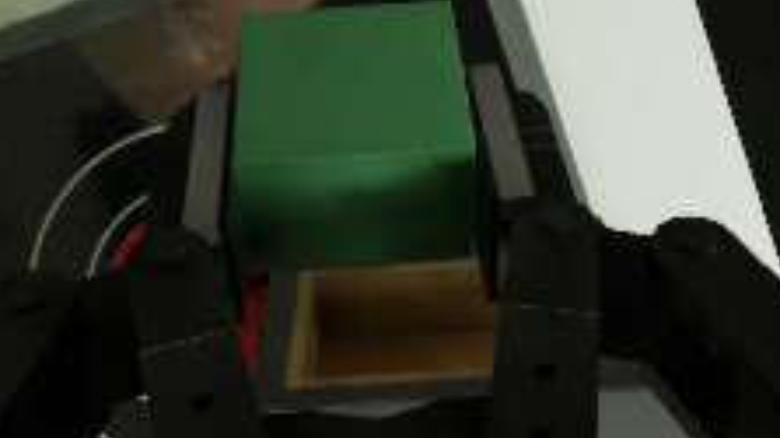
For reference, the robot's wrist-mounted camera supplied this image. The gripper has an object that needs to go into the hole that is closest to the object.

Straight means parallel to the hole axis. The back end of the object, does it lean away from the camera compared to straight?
No

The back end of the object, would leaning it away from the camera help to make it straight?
Yes

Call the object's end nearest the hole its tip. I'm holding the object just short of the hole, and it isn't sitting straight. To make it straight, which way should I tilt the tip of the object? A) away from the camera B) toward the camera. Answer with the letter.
B

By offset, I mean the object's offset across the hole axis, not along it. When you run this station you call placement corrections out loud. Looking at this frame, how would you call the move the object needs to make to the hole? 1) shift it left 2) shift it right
2
